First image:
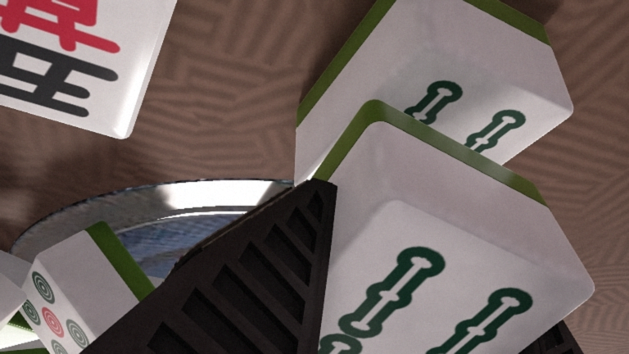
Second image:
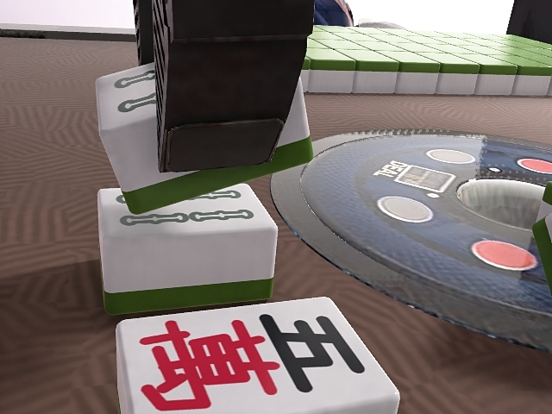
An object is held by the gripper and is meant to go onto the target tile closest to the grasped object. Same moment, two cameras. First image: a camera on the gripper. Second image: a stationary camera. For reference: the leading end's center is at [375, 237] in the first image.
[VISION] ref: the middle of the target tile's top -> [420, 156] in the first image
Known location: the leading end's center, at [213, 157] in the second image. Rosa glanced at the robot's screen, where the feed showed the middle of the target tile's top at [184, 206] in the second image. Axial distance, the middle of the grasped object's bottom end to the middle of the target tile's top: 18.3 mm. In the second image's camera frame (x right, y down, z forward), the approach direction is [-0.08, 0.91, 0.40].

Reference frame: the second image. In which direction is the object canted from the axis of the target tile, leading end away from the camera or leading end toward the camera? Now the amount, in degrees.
Away, 11 deg

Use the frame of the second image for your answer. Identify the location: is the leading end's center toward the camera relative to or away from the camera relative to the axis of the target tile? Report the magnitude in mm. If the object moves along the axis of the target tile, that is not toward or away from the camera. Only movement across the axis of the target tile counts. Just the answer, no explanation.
Toward, 7 mm

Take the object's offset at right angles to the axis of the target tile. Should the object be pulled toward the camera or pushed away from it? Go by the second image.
pushed

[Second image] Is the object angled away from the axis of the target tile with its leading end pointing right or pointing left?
Right

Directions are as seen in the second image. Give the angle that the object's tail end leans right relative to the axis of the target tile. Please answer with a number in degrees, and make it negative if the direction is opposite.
-16

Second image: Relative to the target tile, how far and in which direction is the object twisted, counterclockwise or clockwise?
It's twisted 2° clockwise.

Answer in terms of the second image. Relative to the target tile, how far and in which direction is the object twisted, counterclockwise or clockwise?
It's twisted 2° clockwise.

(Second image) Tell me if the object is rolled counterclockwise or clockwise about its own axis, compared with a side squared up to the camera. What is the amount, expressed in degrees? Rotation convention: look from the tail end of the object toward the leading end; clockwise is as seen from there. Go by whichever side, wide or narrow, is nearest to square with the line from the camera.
Counterclockwise, 3 deg
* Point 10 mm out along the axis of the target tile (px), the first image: [426, 197]
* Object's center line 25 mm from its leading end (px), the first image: [393, 351]
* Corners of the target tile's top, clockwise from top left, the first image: [426, 39], [582, 113], [416, 229], [289, 191]
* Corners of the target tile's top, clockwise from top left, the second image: [96, 187], [248, 181], [280, 227], [101, 238]
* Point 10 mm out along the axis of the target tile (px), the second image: [185, 175]
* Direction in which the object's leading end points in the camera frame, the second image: [0.17, 0.79, 0.59]
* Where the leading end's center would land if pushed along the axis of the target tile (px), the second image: [210, 216]
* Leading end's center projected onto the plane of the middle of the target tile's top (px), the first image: [370, 160]

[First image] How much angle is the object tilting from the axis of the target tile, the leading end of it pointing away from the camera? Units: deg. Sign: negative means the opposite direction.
+19

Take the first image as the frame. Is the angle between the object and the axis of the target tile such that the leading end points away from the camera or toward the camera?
Away

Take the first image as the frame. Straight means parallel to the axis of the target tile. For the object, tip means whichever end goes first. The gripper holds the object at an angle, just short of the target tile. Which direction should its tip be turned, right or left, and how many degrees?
Right, 5 degrees

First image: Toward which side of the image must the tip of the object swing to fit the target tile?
Right
